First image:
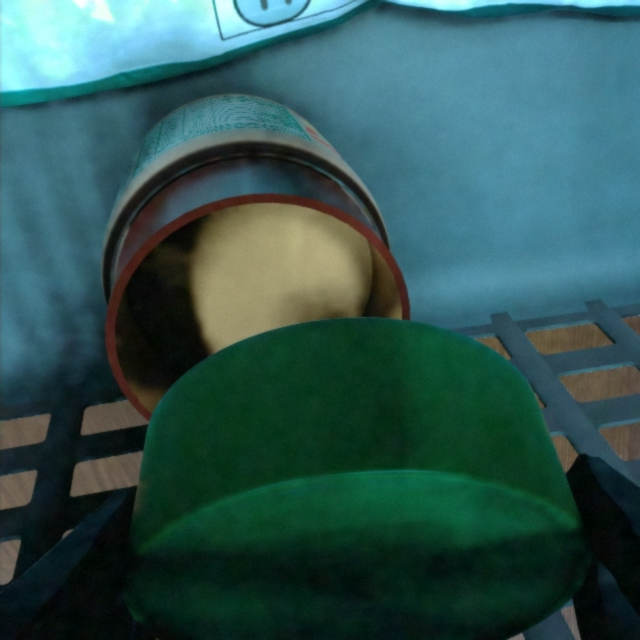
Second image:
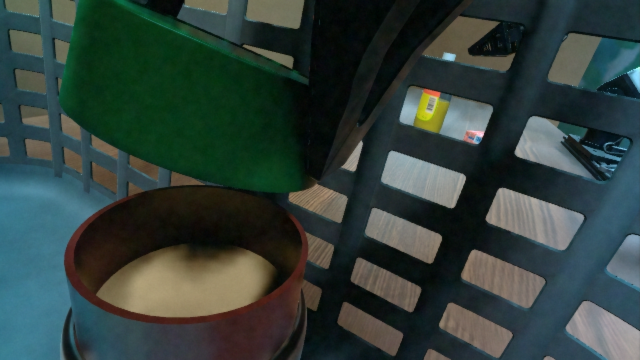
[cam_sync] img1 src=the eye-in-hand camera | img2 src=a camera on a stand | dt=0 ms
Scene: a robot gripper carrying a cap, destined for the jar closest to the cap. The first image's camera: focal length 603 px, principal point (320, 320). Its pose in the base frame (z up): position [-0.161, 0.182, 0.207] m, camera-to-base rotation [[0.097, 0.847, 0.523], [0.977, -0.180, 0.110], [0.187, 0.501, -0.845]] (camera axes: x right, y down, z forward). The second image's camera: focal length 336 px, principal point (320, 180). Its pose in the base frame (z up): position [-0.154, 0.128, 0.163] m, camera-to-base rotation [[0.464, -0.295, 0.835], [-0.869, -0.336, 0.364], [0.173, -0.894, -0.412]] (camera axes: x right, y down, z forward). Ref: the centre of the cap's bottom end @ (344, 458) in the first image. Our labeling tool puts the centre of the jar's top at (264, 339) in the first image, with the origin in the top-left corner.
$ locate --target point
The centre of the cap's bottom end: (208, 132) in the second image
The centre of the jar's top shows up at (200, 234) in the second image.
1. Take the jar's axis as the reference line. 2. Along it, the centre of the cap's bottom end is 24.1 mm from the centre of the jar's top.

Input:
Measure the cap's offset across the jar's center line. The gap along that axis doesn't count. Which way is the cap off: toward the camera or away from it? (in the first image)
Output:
Away from the camera, 12 mm.
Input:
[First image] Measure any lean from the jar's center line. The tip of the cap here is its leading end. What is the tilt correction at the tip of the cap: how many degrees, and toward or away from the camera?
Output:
11° away from the camera
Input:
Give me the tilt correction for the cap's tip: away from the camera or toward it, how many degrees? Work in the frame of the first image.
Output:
Away from the camera, 11°
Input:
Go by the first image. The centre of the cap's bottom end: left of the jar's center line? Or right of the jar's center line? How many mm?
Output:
Right, 8 mm
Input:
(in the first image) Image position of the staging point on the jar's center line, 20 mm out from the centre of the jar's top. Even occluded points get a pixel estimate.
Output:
(278, 403)
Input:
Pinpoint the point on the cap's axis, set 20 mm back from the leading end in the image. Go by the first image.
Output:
(355, 572)
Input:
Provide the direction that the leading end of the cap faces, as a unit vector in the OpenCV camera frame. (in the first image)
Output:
[-0.05, -0.68, 0.73]
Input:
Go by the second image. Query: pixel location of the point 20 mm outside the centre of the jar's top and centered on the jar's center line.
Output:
(202, 167)
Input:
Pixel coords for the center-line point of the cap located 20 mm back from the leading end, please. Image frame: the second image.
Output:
(231, 62)
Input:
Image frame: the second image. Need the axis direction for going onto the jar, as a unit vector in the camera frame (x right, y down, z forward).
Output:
[-0.17, 0.89, 0.41]
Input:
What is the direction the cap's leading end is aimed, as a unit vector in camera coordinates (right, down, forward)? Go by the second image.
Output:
[-0.40, 0.87, 0.29]
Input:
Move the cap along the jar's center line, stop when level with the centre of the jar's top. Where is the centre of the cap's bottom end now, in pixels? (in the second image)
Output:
(205, 206)
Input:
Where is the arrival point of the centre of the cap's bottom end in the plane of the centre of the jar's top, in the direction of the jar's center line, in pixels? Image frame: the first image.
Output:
(318, 377)
